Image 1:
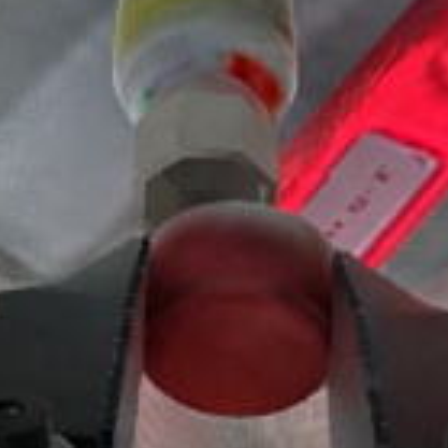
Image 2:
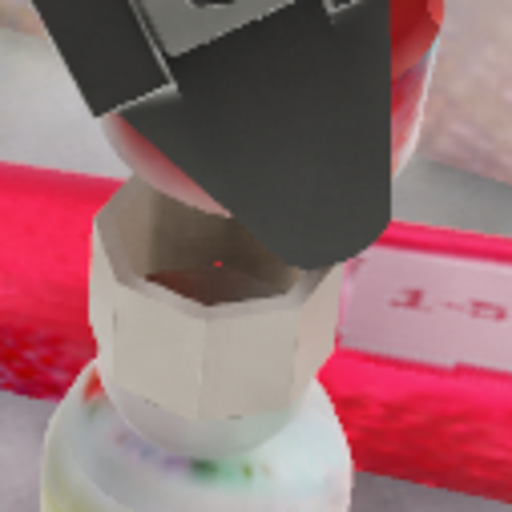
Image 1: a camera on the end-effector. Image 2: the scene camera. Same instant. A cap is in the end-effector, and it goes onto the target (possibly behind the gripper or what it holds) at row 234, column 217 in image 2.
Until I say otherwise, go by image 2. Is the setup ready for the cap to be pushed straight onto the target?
Not yet. Tilt the cap's rear end 4° farther from the camera, pivoting on its leading end. Move the cap 1.9 mm left and 5.5 mm closer to the camera. Then guide it straight on.
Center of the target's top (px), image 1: (204,202)
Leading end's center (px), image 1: (241,271)
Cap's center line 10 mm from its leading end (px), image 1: (236,336)
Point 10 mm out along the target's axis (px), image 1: (203,264)
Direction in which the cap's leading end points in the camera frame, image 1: [0.01, -0.69, 0.73]
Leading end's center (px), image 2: (255,109)
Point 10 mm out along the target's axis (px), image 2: (226,127)
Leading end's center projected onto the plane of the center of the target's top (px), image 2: (248,185)
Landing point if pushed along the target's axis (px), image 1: (240,227)
